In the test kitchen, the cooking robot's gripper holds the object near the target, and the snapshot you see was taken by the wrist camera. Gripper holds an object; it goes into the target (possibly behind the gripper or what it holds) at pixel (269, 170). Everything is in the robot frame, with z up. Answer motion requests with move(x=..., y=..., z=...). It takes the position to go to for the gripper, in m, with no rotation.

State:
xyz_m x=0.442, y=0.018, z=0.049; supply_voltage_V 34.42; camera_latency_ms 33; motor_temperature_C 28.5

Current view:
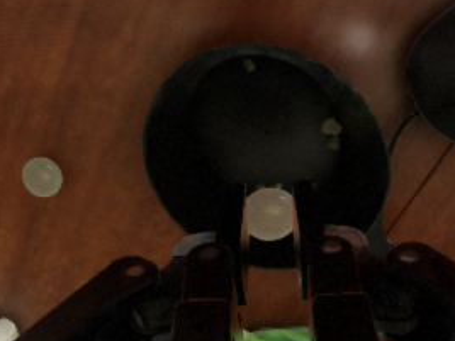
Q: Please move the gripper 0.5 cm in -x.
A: move(x=0.437, y=0.018, z=0.049)
